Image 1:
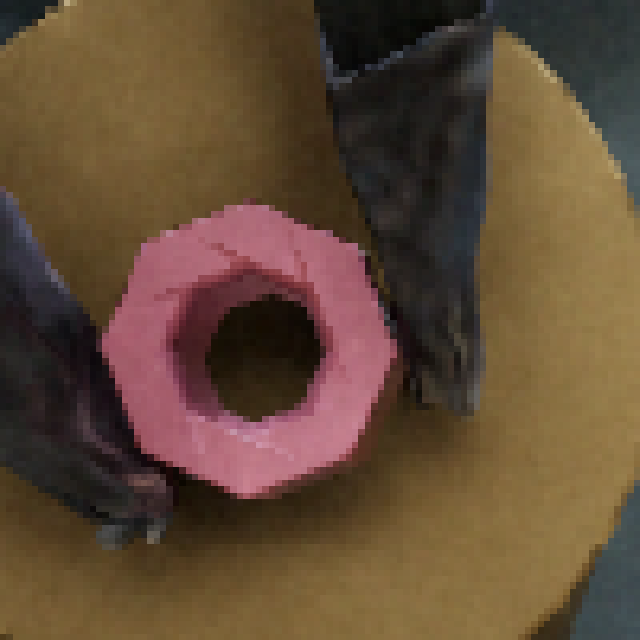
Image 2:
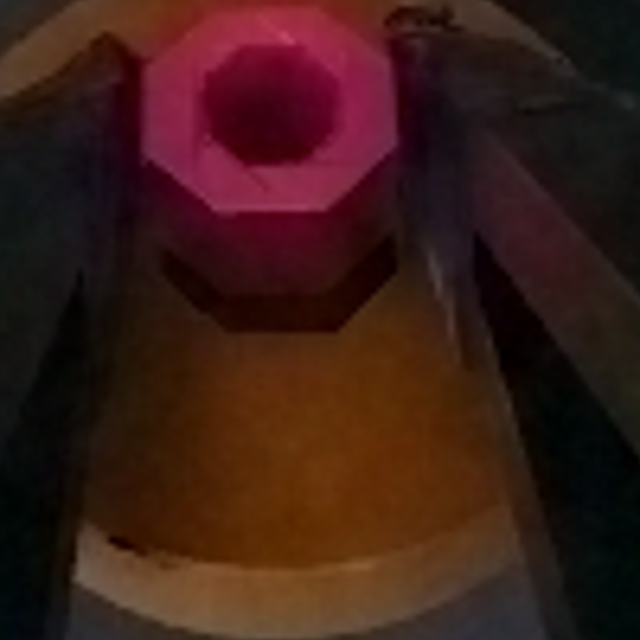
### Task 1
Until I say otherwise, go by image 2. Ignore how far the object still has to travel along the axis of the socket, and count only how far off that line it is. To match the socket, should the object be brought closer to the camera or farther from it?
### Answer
Closer
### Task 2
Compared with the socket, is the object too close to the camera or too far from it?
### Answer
Too far
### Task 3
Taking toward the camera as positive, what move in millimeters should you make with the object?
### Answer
1.8 mm
